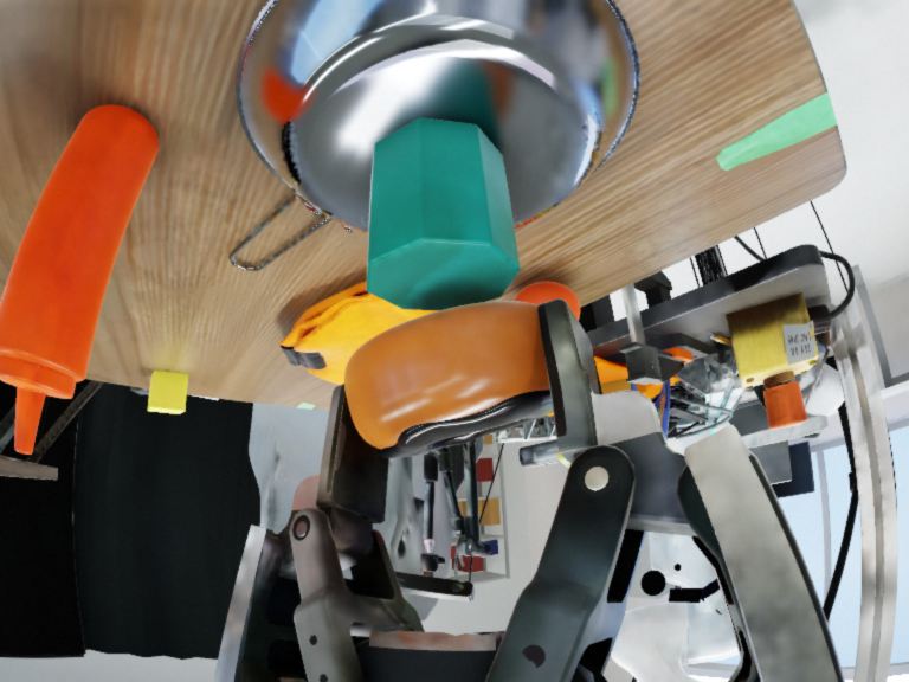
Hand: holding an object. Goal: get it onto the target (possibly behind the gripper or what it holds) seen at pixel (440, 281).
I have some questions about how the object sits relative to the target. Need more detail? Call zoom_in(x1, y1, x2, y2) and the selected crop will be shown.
zoom_in(330, 180, 610, 460)
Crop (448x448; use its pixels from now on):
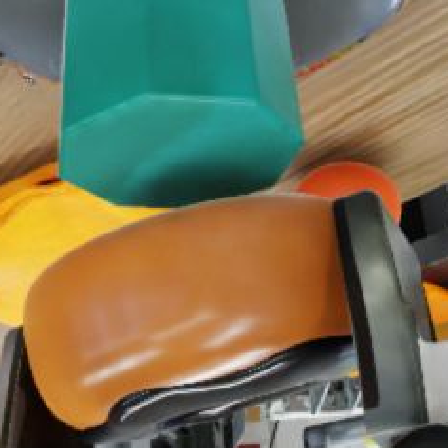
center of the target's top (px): (177, 162)
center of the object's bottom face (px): (186, 251)
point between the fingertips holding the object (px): (199, 277)
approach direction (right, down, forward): [-0.06, -0.94, 0.33]
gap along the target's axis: 0.97 cm
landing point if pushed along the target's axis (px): (183, 200)
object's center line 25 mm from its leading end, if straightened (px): (194, 395)
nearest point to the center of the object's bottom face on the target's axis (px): (180, 219)

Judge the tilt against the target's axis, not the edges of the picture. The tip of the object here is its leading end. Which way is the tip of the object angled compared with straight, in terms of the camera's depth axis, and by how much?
Toward the camera, 4°

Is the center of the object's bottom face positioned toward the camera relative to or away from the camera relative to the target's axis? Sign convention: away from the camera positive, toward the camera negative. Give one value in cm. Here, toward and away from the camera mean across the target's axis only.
1.48

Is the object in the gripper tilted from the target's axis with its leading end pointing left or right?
left

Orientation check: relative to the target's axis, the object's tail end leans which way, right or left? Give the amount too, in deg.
right, 11 degrees
